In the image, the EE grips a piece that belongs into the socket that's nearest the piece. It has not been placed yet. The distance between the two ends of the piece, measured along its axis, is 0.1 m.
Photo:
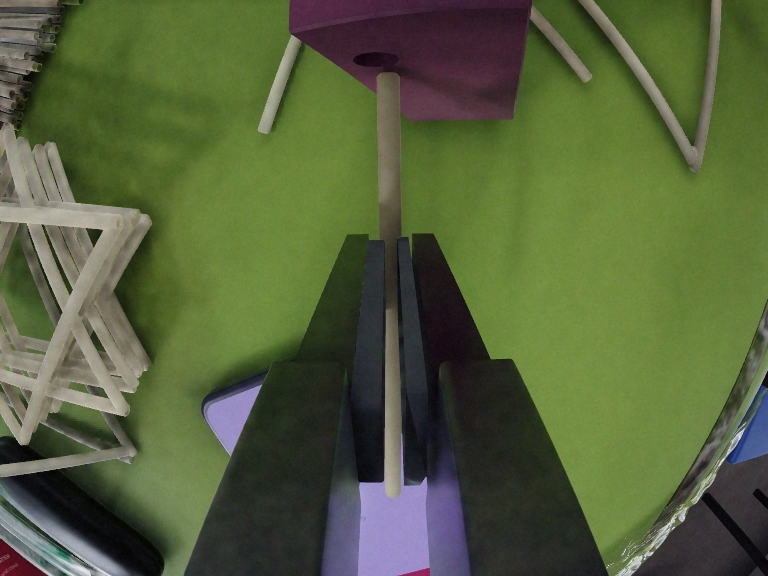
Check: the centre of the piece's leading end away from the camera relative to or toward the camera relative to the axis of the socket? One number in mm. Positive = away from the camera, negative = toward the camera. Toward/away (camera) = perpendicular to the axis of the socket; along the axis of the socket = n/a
5
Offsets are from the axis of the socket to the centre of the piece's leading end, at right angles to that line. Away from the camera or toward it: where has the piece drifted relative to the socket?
Away from it
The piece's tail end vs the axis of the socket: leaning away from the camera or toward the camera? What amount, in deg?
Away, 5°
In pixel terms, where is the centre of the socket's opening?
[376, 59]
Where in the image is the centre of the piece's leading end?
[388, 73]
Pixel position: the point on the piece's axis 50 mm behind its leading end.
[391, 329]
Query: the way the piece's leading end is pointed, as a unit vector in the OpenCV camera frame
[-0.02, -0.95, -0.32]
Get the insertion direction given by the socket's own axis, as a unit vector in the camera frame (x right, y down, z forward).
[-0.02, -0.97, -0.23]
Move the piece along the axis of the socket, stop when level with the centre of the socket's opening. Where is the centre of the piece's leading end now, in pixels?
[387, 67]
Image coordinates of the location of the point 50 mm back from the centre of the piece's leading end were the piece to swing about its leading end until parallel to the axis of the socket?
[392, 337]
